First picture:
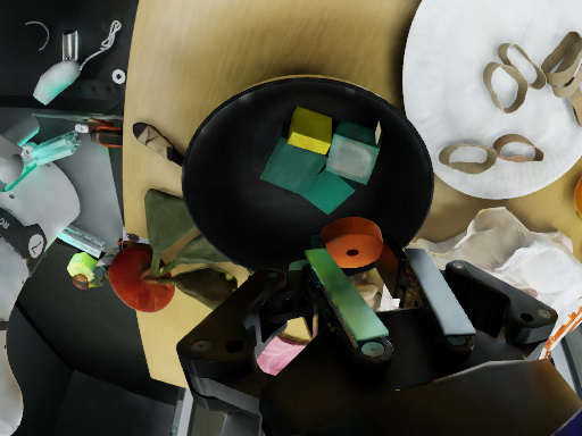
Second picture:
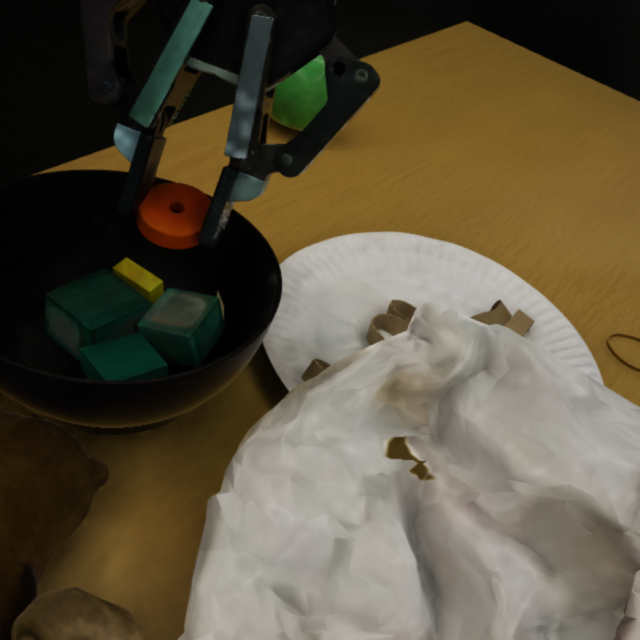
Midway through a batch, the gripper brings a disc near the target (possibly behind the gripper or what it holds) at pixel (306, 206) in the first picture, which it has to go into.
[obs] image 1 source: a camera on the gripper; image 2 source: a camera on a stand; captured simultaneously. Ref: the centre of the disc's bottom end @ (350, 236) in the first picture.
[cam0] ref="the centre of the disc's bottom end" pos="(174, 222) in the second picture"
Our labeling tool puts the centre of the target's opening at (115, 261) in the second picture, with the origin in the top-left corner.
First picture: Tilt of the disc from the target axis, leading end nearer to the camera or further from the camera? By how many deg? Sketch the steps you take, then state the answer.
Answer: Leading end at (350, 236)
10 mm back along its center line: (351, 250)
If it were straight, that would be at (351, 249)
The difference has a component of 1.9 px further from the camera
At about 1.19 px/mm, that's 1.9 / 1.19 = 1.6 mm
Its tail end leans asin(1.6 / 10) = 9° that way, so its leading end points nearer to the camera
=> 9° nearer

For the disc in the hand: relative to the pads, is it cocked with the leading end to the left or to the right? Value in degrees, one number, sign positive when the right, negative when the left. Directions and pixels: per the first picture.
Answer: 2

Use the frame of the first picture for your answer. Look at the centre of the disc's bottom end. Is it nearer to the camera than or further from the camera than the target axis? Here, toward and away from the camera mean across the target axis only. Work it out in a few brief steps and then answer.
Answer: The first picture: leading end at (350, 236), target at (306, 206)
The second picture: leading end at (174, 222), target at (115, 261)
Let g be the gap along the axis, d the offset away from the first picture's camera, and s the offset to the right in the first picture
s ≈ 26.1 mm
In the first picture it looks 16.2 mm out along the axis: 0.65 g + 0.76 d - 0.08 s = 16.2
In the second picture it looks 21.3 mm out along the axis: 0.79 g - 0.59 d - 0.17 s = 21.3
Solving: g = 30.8 mm, d = -2.3 mm
=> Nearer

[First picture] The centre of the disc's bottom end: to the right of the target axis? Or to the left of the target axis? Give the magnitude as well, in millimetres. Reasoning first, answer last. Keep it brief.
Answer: Leading end at (350, 236), target at (306, 206)
Gap along the axis ≈ 30.9 mm
Pushed straight in, it lands at (345, 202)
Its miss has a component of 39.8 px to the right
Scale that way ≈ 1.53 px/mm
Offset = 39.8 / 1.53 = 26.0 mm
=> 26.0 mm right
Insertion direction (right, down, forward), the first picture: [0.06, -0.67, 0.74]
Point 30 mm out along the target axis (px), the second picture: (119, 212)
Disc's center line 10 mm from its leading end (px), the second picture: (176, 207)
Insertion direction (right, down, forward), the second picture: [-0.24, 0.74, 0.63]
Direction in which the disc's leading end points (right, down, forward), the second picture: [-0.22, 0.63, 0.75]
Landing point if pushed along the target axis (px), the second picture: (167, 272)

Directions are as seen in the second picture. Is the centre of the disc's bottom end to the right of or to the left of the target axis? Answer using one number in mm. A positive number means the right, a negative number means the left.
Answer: 25.9

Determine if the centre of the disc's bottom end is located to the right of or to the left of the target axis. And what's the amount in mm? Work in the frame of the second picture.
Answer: 25.9 mm right
